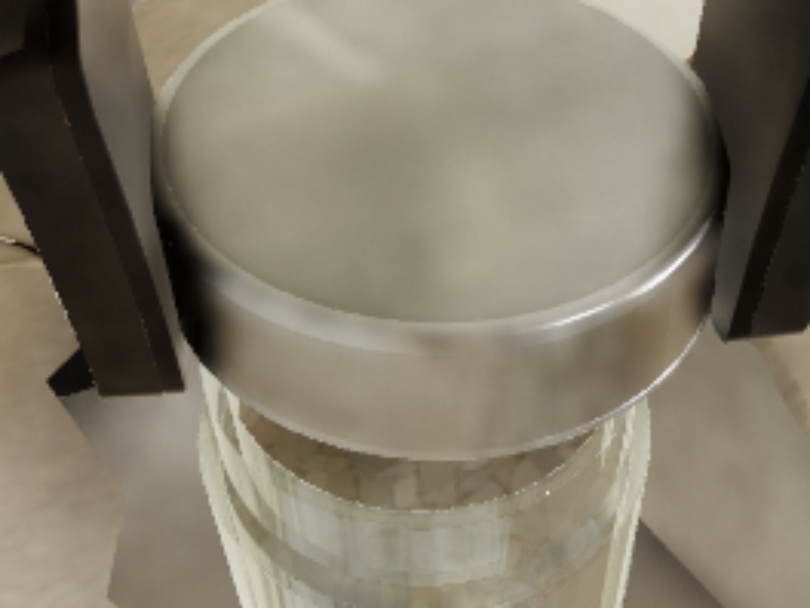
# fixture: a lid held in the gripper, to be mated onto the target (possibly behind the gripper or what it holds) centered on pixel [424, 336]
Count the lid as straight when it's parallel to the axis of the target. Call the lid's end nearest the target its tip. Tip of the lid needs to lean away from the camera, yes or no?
Yes
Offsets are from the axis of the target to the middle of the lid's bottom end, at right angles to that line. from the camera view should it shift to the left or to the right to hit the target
to the left
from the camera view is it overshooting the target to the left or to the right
to the right
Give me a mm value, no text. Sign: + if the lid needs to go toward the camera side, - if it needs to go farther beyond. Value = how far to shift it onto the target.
0.7
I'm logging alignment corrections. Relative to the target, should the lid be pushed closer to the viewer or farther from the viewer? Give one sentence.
It should be pushed closer to the viewer.
